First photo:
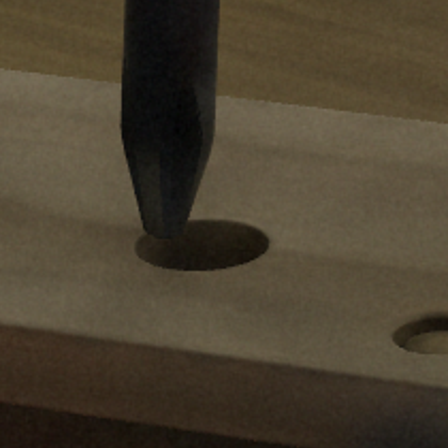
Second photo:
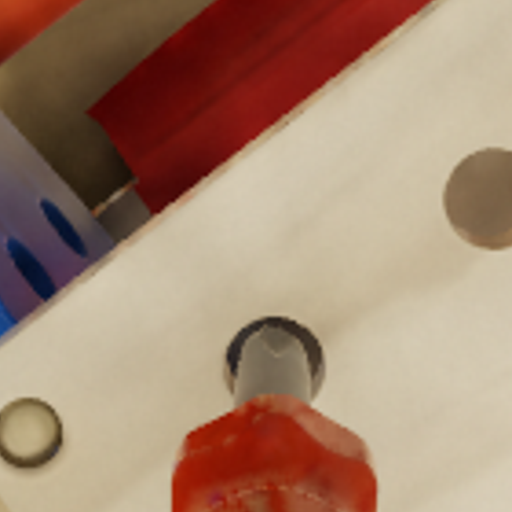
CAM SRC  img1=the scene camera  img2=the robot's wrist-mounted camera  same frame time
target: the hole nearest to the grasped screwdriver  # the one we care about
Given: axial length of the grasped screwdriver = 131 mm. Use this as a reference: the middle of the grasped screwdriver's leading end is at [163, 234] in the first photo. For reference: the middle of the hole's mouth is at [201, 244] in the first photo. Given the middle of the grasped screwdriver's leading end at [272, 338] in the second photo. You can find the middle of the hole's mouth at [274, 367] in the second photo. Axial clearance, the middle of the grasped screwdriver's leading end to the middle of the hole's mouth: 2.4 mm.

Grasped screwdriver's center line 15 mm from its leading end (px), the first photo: [168, 104]
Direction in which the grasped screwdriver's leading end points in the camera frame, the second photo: [-0.01, -0.13, 0.99]
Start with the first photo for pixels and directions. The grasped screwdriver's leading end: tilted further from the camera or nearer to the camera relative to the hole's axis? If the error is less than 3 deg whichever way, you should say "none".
none
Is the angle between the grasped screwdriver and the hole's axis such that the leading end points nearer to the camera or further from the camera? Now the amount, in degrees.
2 deg nearer
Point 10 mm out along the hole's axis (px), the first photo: [197, 159]
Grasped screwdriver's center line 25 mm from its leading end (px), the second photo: [272, 404]
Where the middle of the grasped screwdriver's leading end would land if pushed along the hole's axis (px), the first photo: [164, 254]
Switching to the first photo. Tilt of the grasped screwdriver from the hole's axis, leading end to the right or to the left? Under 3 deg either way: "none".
Left
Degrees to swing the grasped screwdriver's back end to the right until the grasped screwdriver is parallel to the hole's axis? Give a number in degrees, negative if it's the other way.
-5
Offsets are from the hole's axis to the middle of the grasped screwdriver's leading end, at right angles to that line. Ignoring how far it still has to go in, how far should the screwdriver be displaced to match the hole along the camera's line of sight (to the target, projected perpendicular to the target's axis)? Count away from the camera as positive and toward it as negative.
+2.5 mm
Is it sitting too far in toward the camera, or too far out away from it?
Too far in toward the camera
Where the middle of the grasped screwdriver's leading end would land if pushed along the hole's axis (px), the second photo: [271, 334]
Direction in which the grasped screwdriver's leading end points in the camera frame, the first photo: [-0.03, 0.93, 0.36]
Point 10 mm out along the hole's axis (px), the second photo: [275, 387]
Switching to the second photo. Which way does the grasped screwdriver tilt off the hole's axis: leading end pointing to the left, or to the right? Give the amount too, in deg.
0 deg
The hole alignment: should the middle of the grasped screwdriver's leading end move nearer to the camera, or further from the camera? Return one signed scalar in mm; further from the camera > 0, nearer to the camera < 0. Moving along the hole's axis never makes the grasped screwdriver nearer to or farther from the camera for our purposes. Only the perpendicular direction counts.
4.8
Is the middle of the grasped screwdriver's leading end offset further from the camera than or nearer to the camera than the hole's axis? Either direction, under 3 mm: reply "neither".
Nearer
